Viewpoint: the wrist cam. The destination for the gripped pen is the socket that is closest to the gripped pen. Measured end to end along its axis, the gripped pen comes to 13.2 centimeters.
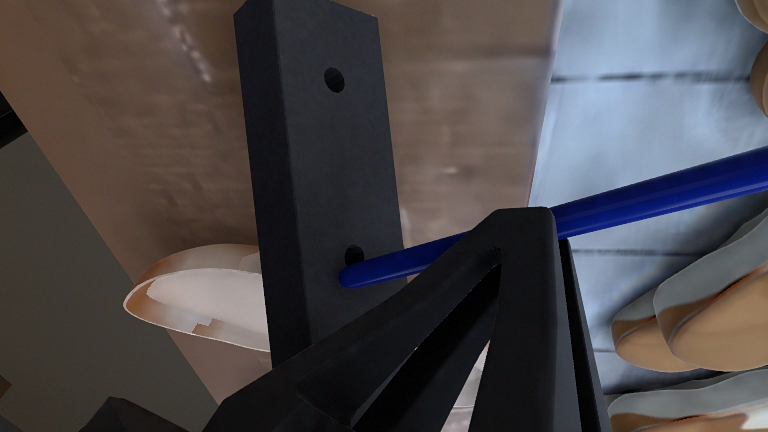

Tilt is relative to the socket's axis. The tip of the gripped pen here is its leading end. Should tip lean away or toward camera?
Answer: away
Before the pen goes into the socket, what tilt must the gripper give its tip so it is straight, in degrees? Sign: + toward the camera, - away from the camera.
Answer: -10°
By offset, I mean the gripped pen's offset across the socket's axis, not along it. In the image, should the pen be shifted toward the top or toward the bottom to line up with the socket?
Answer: Toward the top
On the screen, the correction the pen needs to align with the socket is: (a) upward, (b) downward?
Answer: (a) upward
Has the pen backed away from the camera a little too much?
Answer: No
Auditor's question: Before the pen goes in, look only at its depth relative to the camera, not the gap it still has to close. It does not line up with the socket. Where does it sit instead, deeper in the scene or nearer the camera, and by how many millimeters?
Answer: Nearer the camera, 7 mm
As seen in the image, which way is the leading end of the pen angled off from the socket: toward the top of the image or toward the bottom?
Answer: bottom
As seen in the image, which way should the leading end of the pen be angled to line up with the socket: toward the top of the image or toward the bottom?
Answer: top
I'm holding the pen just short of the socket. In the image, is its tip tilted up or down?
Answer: Down
